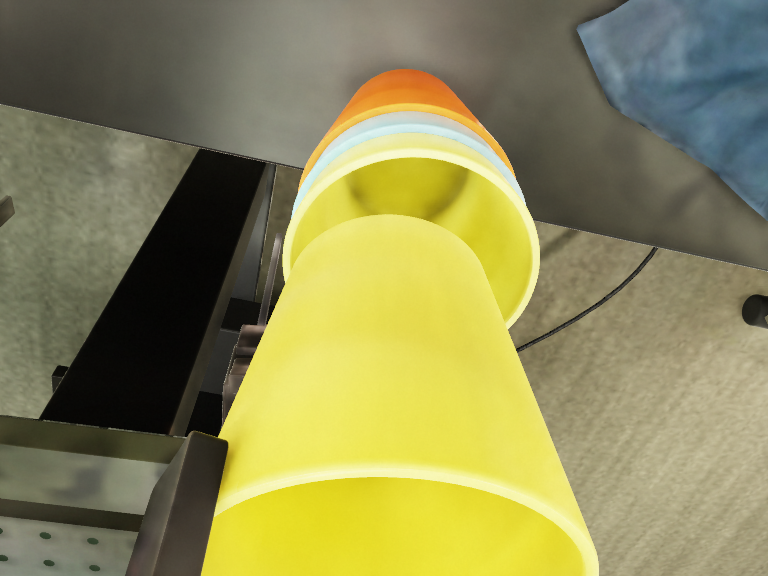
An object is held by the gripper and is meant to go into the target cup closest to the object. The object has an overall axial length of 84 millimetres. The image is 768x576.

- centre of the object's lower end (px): [387, 292]
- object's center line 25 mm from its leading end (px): [386, 357]
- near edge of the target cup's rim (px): [409, 157]
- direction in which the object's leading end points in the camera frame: [0.01, -0.65, 0.76]

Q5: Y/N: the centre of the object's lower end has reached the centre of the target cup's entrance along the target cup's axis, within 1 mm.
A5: no
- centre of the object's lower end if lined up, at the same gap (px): [412, 301]
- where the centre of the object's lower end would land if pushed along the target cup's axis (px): [387, 262]

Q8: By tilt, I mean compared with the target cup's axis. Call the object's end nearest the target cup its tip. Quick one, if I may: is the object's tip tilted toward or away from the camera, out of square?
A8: Toward

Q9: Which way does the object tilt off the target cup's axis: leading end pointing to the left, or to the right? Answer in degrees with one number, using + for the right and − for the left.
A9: 0.6

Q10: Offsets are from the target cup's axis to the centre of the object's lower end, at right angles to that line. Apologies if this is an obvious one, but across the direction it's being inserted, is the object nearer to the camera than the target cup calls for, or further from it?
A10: nearer

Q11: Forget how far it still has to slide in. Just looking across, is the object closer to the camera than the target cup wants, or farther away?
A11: closer
